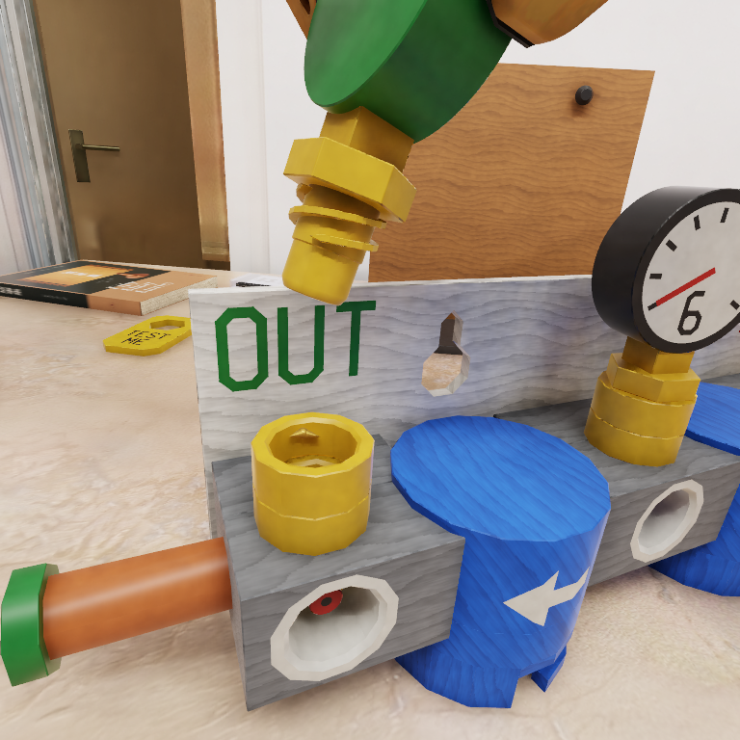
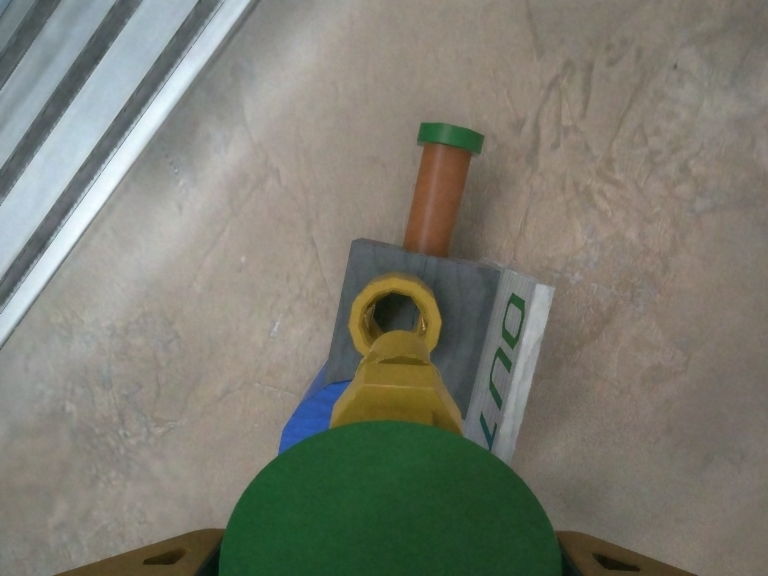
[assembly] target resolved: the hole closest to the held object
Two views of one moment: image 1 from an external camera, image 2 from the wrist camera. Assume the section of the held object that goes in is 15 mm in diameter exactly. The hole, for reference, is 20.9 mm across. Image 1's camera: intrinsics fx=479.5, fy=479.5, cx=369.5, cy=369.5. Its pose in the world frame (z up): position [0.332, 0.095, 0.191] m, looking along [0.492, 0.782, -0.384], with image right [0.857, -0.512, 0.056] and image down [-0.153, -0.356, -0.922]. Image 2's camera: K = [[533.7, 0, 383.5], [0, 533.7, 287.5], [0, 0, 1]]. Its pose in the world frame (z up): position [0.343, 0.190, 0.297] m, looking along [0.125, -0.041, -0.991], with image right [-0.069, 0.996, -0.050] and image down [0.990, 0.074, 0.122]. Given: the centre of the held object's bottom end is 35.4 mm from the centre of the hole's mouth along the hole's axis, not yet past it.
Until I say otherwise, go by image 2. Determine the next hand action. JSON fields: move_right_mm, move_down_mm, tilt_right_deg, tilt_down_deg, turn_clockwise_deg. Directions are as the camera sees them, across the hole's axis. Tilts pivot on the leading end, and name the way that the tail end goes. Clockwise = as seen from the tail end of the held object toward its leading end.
{"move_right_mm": -2.3, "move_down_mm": -0.3, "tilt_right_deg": 0, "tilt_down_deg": -21, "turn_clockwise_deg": 0}
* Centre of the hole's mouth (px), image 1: (313, 440)
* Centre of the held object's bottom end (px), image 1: (311, 295)
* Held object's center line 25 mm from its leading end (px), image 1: (350, 183)
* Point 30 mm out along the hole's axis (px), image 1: (315, 322)
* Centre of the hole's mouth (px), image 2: (394, 324)
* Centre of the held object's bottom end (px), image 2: (399, 351)
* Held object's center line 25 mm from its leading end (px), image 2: (396, 419)
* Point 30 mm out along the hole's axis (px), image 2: (391, 345)
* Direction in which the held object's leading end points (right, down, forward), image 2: [0.05, -0.47, 0.88]
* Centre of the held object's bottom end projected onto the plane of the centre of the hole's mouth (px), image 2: (401, 325)
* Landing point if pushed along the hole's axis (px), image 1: (310, 435)
